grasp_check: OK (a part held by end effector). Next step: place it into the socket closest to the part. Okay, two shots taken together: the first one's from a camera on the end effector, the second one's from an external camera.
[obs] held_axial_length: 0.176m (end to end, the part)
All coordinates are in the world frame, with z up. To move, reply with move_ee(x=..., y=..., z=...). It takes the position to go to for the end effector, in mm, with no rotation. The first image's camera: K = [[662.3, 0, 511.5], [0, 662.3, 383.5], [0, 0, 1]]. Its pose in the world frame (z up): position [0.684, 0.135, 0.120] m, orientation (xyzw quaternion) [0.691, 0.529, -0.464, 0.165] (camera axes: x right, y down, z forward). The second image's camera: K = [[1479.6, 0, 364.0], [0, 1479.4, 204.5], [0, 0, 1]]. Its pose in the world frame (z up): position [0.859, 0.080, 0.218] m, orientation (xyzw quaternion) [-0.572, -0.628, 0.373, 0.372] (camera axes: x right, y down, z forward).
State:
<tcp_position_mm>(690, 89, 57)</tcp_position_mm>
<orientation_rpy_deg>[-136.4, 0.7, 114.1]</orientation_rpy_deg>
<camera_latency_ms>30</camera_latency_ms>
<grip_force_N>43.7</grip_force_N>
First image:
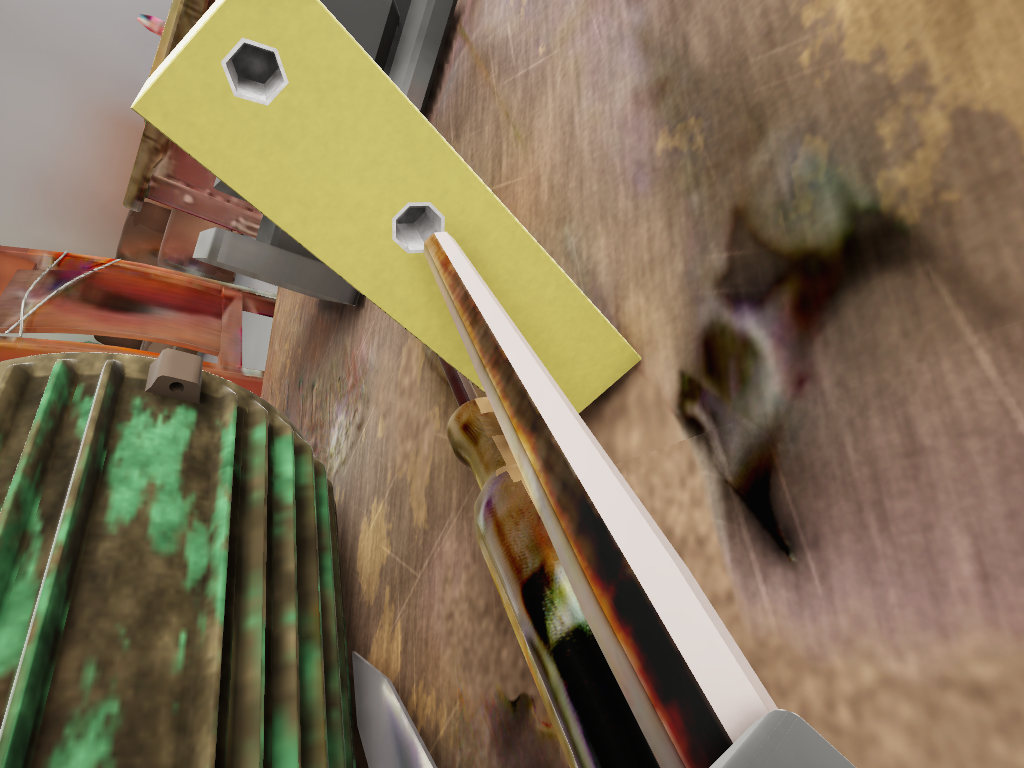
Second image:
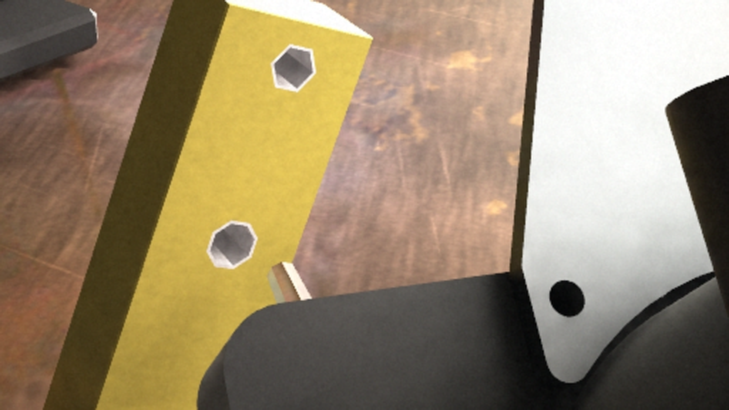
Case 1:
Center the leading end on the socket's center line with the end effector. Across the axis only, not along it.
move_ee(x=692, y=86, z=56)
